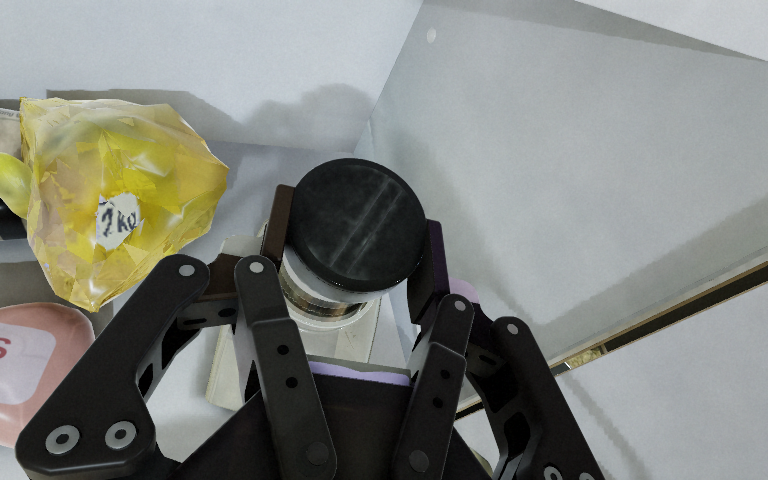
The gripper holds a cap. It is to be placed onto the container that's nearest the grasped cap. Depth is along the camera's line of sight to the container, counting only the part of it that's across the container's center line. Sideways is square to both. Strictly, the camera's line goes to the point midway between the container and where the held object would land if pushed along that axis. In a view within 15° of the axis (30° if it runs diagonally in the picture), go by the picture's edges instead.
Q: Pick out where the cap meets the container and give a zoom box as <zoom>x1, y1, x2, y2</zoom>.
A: <zoom>220, 140, 480, 400</zoom>
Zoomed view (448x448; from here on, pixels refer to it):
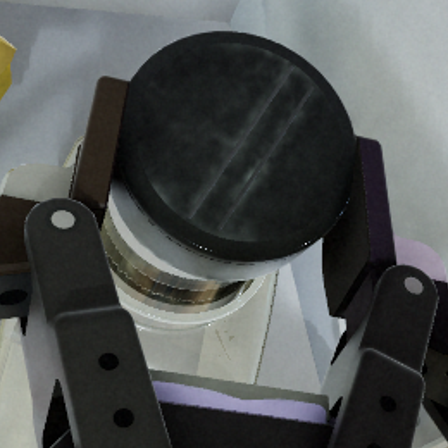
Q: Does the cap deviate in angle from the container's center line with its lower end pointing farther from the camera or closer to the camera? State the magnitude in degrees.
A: 12 degrees farther
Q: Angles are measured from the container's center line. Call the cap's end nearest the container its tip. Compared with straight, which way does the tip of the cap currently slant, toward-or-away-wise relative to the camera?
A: Away from the camera
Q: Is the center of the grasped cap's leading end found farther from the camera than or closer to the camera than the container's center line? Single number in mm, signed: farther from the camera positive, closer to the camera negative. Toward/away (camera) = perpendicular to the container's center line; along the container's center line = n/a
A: -3.1
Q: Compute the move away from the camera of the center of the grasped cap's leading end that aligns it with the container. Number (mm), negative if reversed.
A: 3.1
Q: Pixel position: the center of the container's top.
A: [194, 199]
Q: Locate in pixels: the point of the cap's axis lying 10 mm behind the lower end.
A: [232, 154]
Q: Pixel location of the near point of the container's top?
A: [153, 272]
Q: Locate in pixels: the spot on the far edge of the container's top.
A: [230, 137]
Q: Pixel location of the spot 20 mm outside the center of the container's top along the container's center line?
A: [217, 158]
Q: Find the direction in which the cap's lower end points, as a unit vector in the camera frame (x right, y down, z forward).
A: [-0.31, 0.35, 0.88]
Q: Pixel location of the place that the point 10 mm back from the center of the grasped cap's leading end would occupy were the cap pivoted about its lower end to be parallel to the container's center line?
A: [235, 146]
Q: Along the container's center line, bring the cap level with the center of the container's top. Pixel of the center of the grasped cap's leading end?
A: [197, 212]
